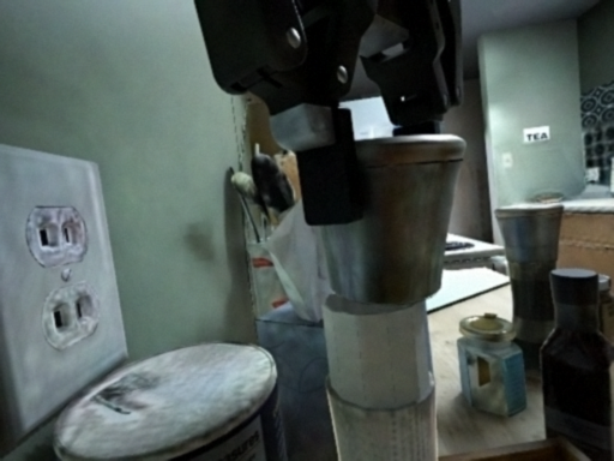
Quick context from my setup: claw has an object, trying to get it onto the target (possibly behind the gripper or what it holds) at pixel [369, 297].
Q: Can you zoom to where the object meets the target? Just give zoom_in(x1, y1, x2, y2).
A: zoom_in(270, 70, 540, 340)
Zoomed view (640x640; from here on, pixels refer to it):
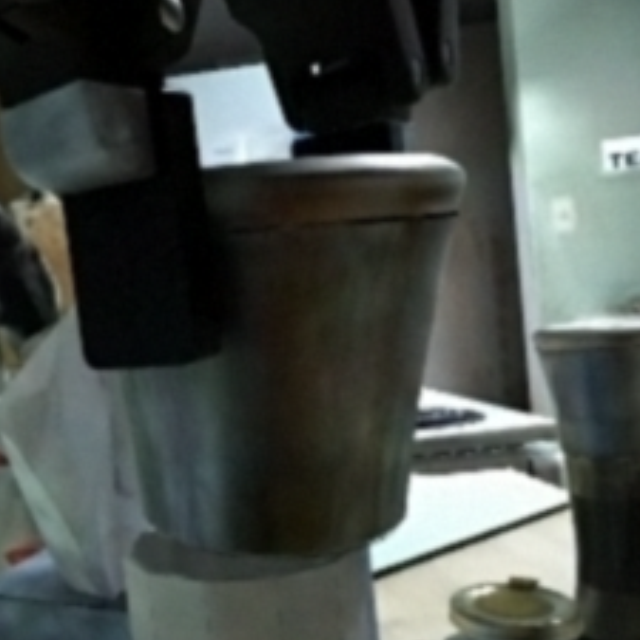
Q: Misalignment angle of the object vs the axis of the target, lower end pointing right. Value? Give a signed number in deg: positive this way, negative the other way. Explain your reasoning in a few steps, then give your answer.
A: Lower end at [268, 505]
50 mm back along its center line: [260, 239]
If it were straight, that would be at [241, 241]
The difference has a component of 18.3 px right
At about 5.66 px/mm, that's 18.3 / 5.66 = 3.2 mm
Its upper end leans asin(3.2 / 50) = 4° that way, so its lower end points left
Answer: -4
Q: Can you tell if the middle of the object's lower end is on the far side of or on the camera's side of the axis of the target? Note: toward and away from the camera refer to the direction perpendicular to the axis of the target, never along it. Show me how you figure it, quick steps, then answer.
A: Lower end at [268, 505], target at [237, 540]
Gap along the axis ≈ 4.6 mm
Pushed straight on, it lands at [271, 529]
Its miss has a component of 8.9 px away from the camera
Scale that way ≈ 1.57 px/mm
Offset = 8.9 / 1.57 = 5.7 mm
Answer: far side
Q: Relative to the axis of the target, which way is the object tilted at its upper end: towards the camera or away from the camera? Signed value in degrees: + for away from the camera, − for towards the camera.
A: -6
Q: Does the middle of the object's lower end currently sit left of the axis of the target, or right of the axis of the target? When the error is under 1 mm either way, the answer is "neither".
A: right
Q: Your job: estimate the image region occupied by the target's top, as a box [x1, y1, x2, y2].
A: [124, 509, 359, 581]
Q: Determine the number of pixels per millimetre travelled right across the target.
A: 5.5
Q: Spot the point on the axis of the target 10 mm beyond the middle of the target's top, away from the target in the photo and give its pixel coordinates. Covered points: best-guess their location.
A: [231, 487]
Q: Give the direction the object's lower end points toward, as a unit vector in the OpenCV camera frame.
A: [0.07, 0.98, 0.19]
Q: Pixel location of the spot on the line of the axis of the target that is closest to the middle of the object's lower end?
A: [234, 515]
